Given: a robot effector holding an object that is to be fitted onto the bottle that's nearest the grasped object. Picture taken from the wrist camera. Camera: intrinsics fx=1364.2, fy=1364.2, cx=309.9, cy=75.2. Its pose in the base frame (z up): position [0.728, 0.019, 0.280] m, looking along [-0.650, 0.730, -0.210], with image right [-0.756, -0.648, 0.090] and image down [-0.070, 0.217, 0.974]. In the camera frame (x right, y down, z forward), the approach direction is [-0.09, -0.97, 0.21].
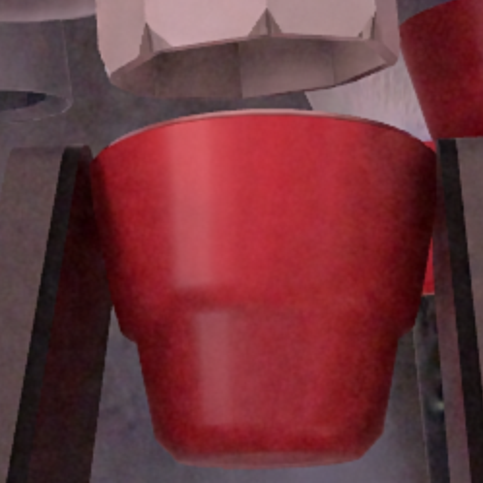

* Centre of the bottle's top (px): (254,70)
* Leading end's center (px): (265,167)
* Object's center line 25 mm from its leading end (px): (268,424)
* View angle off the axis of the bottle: 77 degrees
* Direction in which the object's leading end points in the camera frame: [-0.02, -0.93, 0.37]
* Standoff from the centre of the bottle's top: 8.2 mm
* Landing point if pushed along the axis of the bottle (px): (258,86)
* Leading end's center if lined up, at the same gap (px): (261,155)
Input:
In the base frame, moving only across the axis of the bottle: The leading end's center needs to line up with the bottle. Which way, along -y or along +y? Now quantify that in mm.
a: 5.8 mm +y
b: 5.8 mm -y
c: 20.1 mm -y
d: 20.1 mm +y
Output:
b
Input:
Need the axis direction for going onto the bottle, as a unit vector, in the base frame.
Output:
[0.00, 0.00, -1.00]
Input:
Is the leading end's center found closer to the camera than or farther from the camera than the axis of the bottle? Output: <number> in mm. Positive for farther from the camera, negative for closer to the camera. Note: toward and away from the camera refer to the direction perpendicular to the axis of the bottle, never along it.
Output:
7.7
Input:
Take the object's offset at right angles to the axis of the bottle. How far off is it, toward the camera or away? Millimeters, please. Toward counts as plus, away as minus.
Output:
-7.7 mm
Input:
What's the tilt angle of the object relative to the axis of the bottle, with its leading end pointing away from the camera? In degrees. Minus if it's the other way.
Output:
10
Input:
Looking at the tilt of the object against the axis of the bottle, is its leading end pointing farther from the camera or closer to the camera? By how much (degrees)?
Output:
Farther, 10 degrees
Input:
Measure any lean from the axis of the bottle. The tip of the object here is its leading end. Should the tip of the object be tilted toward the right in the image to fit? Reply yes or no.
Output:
no
